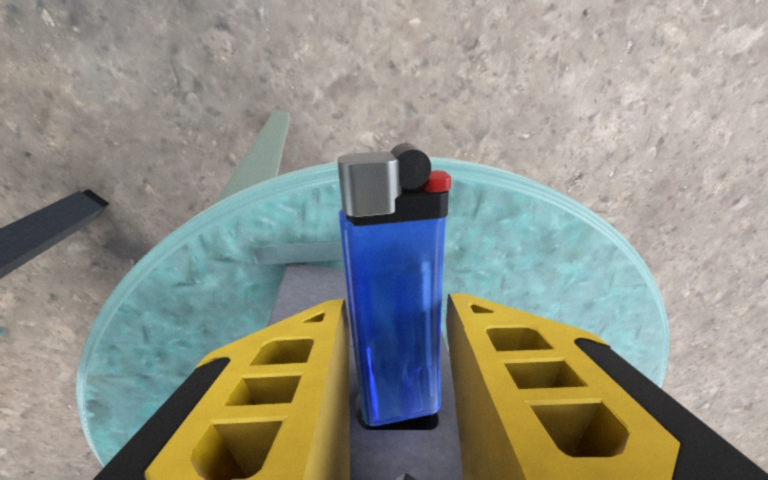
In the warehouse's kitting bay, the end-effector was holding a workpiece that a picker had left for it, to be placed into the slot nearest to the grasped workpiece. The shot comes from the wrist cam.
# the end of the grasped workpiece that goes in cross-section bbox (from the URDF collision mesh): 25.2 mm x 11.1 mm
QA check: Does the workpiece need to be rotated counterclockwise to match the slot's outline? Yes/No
No
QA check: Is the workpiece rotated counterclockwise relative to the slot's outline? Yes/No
Yes
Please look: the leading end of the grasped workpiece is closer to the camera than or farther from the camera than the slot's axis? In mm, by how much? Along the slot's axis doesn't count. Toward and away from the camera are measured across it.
1.8 mm closer
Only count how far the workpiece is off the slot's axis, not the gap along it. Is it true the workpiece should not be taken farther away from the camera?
No
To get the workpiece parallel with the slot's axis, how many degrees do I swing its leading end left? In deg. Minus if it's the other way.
12
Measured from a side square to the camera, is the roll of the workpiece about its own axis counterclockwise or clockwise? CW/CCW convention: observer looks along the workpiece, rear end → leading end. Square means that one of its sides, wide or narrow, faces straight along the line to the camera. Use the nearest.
counterclockwise
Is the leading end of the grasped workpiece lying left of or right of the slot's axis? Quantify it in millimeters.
0.6 mm right
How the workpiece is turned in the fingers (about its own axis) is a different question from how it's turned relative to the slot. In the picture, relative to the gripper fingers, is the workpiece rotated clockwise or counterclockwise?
It's rotated counterclockwise.
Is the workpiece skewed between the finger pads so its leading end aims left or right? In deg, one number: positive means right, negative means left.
0
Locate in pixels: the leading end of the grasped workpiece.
(400, 406)
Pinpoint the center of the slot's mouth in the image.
(397, 411)
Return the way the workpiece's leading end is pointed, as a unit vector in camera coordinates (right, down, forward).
[0.04, 0.90, 0.44]
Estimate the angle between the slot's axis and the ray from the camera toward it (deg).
39
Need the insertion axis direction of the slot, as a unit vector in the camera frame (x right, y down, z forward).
[-0.17, 0.88, 0.44]
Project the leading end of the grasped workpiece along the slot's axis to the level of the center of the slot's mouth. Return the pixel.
(397, 416)
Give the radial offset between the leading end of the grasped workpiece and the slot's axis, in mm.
1.9
